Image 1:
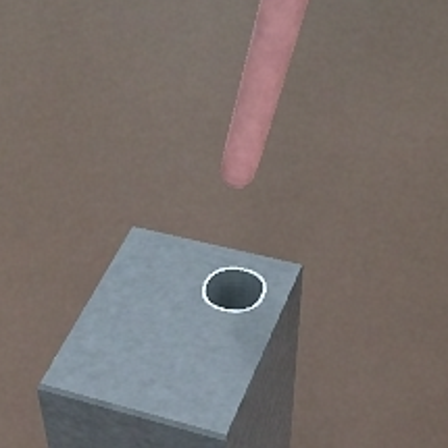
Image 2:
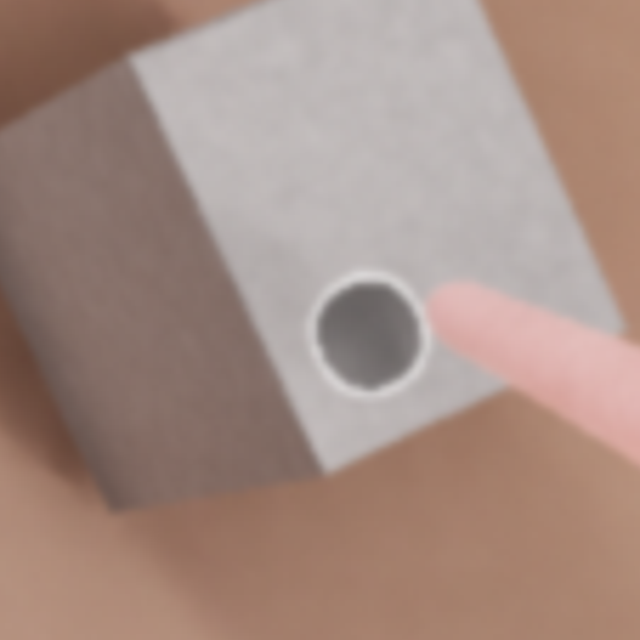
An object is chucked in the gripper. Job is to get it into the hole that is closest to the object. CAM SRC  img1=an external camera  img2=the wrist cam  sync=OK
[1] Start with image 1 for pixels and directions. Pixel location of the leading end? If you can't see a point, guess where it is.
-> (234, 184)

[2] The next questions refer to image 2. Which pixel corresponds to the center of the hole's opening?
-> (369, 335)

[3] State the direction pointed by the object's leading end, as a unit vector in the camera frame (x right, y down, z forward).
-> [-0.32, -0.17, 0.93]

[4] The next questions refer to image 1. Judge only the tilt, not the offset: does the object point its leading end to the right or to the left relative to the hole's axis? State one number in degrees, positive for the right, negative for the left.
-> -12

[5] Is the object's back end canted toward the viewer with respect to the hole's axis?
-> no

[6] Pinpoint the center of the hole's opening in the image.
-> (234, 289)

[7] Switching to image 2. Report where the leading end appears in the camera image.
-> (451, 309)

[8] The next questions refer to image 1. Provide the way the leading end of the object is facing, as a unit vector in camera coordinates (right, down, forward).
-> [-0.15, 0.66, 0.74]

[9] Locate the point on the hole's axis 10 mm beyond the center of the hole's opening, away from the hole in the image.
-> (234, 230)

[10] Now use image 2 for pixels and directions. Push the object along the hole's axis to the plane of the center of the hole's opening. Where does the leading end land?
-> (369, 332)

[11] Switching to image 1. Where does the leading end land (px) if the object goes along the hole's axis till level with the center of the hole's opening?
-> (233, 289)

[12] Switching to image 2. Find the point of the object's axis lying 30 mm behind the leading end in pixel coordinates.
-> (562, 364)

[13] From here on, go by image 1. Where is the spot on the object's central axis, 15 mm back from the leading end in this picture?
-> (264, 71)
